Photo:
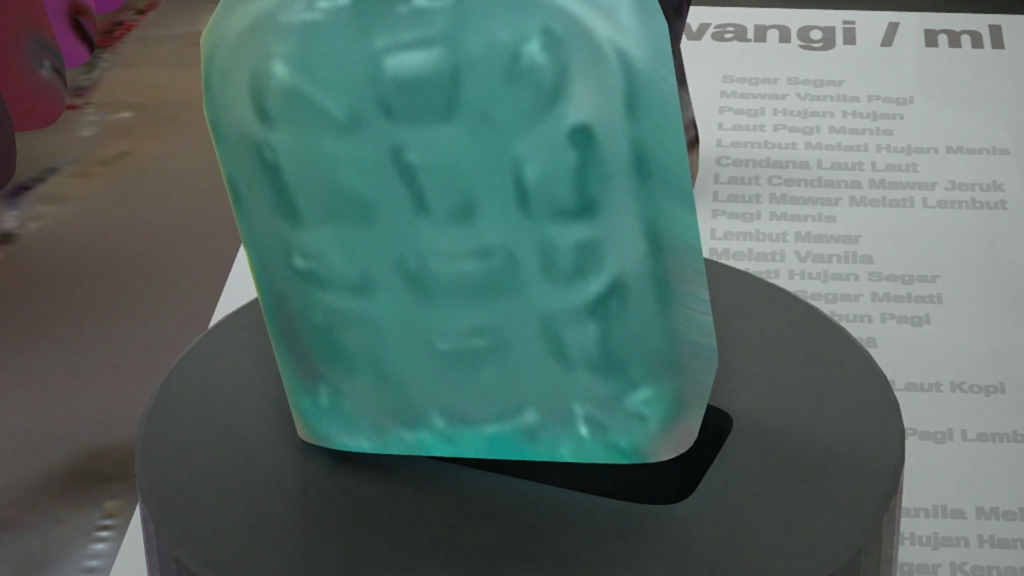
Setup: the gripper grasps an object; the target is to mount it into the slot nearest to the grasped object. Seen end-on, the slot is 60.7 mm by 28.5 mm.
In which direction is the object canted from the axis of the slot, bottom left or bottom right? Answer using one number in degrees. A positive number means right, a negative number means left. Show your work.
Bottom at [508, 401]
50 mm back along its center line: [445, 117]
If it were straight, that would be at [500, 92]
The difference has a component of 54.9 px left
At about 7.44 px/mm, that's 54.9 / 7.44 = 7.4 mm
Its top leans asin(7.4 / 50) = 9° that way, so its bottom points right
So: 9
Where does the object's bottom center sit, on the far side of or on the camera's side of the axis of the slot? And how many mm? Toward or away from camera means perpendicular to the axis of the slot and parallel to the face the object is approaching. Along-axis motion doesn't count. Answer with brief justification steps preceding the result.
Bottom at [508, 401], slot at [519, 418]
Gap along the axis ≈ 4.5 mm
Pushed straight in, it lands at [509, 427]
Its miss has a component of 9.1 px towards the camera
Scale that way ≈ 3.8 px/mm
Offset = 9.1 / 3.8 = 2.4 mm
So: 2.4 mm to the camera's side
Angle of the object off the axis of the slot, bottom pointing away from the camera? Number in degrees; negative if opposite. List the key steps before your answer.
If it were straight, the object would be seen about 57° from end-on
It's seen about 51° from end-on
Its top leans 57 - 51 = 6° towards the camera, so its bottom points away from the camera
So: 6
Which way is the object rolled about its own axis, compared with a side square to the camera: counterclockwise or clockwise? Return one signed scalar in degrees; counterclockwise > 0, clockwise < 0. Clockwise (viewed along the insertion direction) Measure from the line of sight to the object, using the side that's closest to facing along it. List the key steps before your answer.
Across its bottom, its midline runs from [319, 394] to [708, 409]
Square to the camera, that would run from [309, 446] to [707, 357]
So it's rolled about 23° clockwise
So: -23
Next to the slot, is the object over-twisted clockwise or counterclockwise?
counterclockwise
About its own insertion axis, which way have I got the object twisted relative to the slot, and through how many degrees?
Counterclockwise, through 8 degrees.
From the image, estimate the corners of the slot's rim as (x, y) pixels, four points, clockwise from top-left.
[376, 331], [745, 409], [680, 515], [291, 426]
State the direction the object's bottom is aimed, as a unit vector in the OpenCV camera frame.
[0.17, 0.79, 0.59]
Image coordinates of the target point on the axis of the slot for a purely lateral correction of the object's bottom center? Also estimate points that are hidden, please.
[518, 392]
